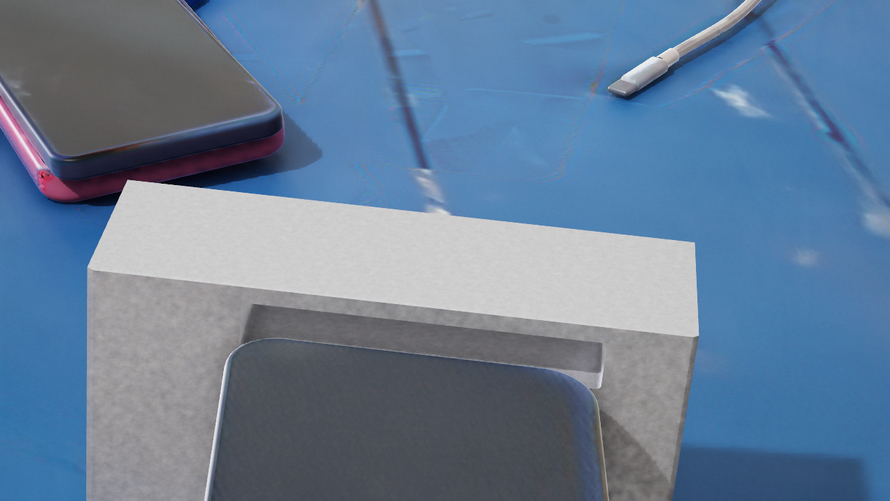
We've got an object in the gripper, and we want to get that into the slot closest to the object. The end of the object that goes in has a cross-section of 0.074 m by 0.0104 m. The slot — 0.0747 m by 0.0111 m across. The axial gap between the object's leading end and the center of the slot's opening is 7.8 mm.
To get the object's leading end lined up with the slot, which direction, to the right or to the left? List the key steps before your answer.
Leading end at (410, 371), slot at (421, 346)
Gap along the axis ≈ 7.8 mm
Pushed straight in, it lands at (413, 351)
Its miss has a component of 6.5 px to the left
Scale that way ≈ 4.9 px/mm
Offset = 6.5 / 4.9 = 1.3 mm
Final answer: right

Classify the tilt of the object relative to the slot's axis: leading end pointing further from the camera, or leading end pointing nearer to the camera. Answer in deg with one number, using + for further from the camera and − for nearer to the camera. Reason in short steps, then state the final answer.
Leading end at (410, 371)
30 mm back along its center line: (408, 460)
If it were straight, that would be at (395, 454)
The difference has a component of 3.4 px further from the camera
At about 4.39 px/mm, that's 3.4 / 4.39 = 0.8 mm
Its rear end leans asin(0.8 / 30) = 2° that way, so its leading end points nearer to the camera
Final answer: -2

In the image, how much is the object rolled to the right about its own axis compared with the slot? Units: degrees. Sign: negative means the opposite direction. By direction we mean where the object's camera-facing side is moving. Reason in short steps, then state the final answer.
Across its leading end, its midline runs from (255, 354) to (563, 388)
Matched to the slot, that would run from (254, 361) to (565, 381)
So it's rolled about 3° to the right
Final answer: 3

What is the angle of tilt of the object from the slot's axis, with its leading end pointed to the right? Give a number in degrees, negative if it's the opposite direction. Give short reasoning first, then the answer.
Leading end at (410, 371)
30 mm back along its center line: (408, 460)
If it were straight, that would be at (395, 454)
The difference has a component of 13.9 px to the right
At about 5.28 px/mm, that's 13.9 / 5.28 = 2.6 mm
Its rear end leans asin(2.6 / 30) = 5° that way, so its leading end points to the left
Final answer: -5

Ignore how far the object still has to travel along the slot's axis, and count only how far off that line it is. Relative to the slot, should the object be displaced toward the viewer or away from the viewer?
Toward the viewer

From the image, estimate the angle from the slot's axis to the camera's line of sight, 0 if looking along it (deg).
31

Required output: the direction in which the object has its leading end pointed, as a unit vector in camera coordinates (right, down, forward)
[0.00, -0.51, 0.86]
